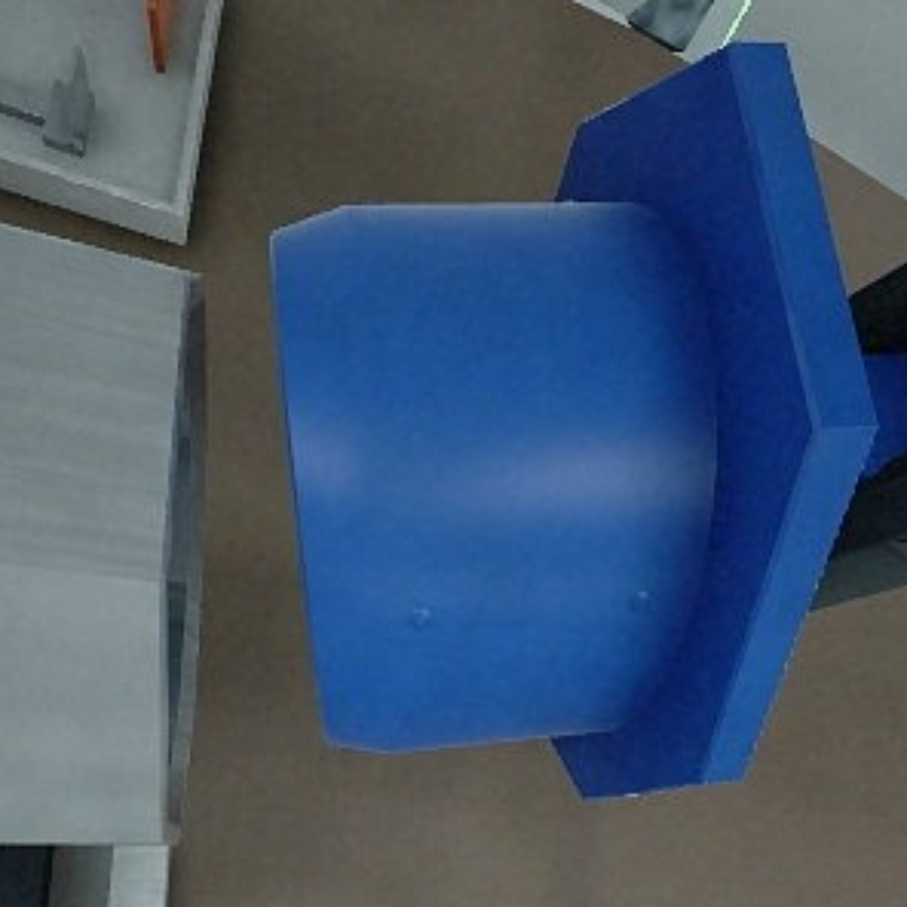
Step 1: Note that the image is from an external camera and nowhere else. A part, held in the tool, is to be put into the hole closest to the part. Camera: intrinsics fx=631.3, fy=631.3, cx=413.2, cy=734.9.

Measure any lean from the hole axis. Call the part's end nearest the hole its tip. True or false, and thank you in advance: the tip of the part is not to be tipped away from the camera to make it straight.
True
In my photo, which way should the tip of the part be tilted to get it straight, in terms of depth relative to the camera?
Toward the camera
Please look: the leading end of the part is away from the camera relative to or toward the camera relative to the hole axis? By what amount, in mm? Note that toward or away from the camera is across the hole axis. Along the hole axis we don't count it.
Hard to tell from this view: probably between 15 mm toward and 5 mm away. A closer look or another angle would help.
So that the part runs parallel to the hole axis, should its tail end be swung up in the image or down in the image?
down
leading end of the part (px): (304, 520)
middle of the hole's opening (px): (191, 584)
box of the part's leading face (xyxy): [268, 227, 328, 747]
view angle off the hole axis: 87°
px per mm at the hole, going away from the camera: 0.7
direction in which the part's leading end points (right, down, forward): [-0.99, 0.10, -0.11]
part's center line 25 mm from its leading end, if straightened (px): (527, 555)
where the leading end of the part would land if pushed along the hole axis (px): (189, 502)
